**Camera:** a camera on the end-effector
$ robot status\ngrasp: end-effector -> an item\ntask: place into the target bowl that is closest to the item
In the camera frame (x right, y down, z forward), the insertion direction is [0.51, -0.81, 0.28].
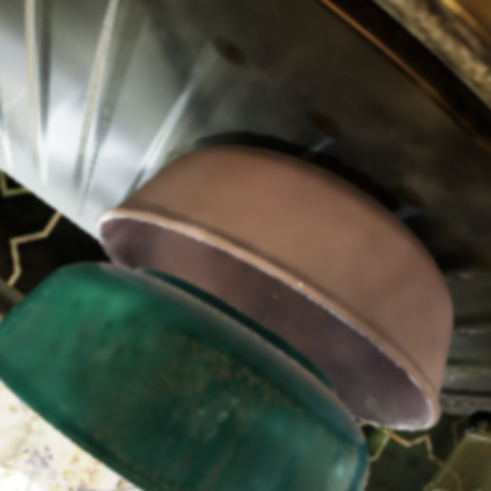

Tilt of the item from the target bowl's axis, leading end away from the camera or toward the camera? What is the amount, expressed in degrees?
Toward, 1.0 degrees
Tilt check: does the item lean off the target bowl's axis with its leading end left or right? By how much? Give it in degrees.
Right, 1.2 degrees
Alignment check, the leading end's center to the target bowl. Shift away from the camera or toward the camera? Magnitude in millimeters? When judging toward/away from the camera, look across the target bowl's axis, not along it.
Can't tell exactly from this view: probably between 2.0 mm away and 13.0 mm away. I'd look again from closer, or from another side.
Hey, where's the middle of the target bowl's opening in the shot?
(256, 335)
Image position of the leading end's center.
(233, 336)
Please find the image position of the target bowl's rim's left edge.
(101, 241)
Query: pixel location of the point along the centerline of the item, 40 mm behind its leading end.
(157, 456)
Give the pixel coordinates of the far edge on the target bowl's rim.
(239, 360)
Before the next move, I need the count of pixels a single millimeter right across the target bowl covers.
3.3
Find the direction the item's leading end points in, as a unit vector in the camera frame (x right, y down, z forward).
[0.53, -0.81, 0.27]
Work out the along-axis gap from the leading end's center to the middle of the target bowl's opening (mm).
5.6 mm
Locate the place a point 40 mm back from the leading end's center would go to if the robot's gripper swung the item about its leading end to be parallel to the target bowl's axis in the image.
(159, 457)
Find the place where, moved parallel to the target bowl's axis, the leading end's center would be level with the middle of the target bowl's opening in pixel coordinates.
(243, 320)
